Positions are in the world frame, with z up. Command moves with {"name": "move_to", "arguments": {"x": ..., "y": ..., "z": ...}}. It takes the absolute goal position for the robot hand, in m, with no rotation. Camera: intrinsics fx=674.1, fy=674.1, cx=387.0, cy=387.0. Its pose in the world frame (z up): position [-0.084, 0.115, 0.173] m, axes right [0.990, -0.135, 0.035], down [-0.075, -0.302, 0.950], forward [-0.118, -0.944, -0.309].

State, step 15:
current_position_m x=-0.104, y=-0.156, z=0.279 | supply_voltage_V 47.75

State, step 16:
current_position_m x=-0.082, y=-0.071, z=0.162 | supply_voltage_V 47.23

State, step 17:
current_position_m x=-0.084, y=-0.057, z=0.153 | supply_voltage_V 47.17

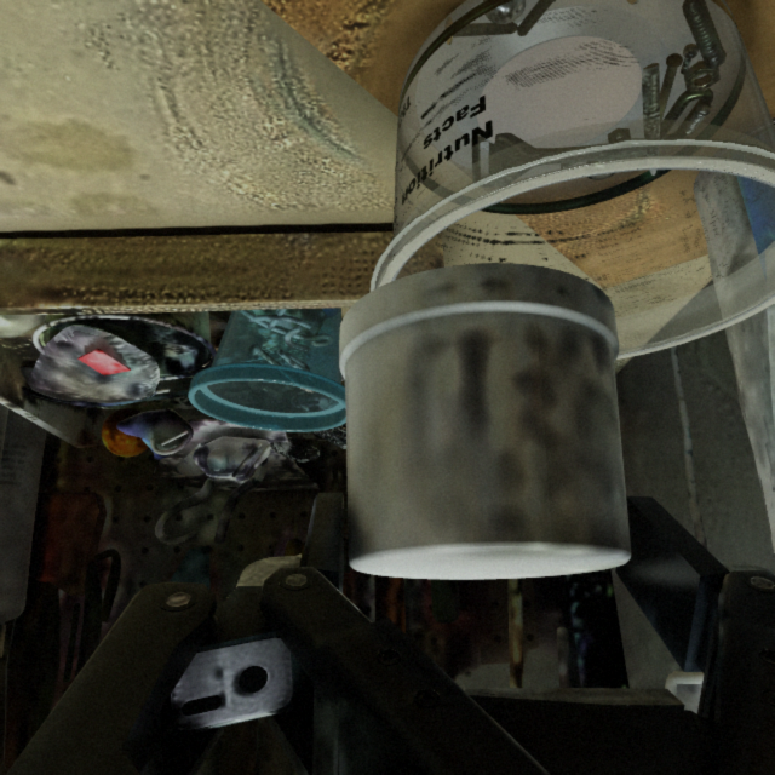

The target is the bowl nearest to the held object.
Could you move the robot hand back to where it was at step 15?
{"name": "move_to", "arguments": {"x": -0.104, "y": -0.156, "z": 0.279}}
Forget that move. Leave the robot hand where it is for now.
{"name": "move_to", "arguments": {"x": -0.084, "y": -0.057, "z": 0.153}}
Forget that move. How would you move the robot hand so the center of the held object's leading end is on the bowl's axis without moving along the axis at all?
{"name": "move_to", "arguments": {"x": -0.054, "y": -0.061, "z": 0.153}}
